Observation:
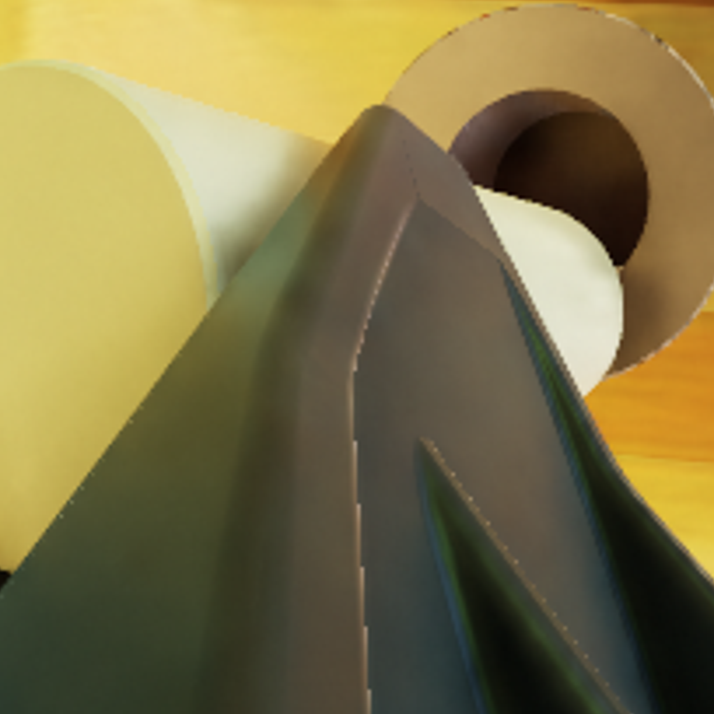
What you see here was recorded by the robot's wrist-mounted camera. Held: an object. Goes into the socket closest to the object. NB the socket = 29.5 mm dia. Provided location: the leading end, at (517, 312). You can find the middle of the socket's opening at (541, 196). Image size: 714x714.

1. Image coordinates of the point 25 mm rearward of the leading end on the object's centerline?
(447, 316)
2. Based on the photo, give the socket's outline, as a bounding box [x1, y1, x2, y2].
[436, 88, 649, 304]
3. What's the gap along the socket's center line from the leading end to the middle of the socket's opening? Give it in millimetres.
Hard to tell from nearly end-on: probably 0 to 10 mm. A look from the side would help.
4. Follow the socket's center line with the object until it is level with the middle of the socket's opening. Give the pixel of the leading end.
(524, 308)
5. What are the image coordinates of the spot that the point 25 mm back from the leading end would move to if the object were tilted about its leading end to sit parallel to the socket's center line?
(475, 339)
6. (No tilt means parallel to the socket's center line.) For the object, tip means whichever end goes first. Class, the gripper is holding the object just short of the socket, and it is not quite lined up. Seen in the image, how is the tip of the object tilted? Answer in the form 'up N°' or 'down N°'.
down 5.6°
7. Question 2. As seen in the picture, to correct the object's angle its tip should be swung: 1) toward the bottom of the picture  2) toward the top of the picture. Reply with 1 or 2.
2
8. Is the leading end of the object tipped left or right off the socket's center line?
Right
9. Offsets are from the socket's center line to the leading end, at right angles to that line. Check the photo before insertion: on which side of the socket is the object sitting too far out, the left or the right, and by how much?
The left, 2 mm
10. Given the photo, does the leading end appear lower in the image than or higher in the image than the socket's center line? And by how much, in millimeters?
15 mm lower
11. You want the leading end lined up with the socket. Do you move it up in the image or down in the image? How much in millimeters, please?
15 mm up
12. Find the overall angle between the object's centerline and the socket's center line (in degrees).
9.4
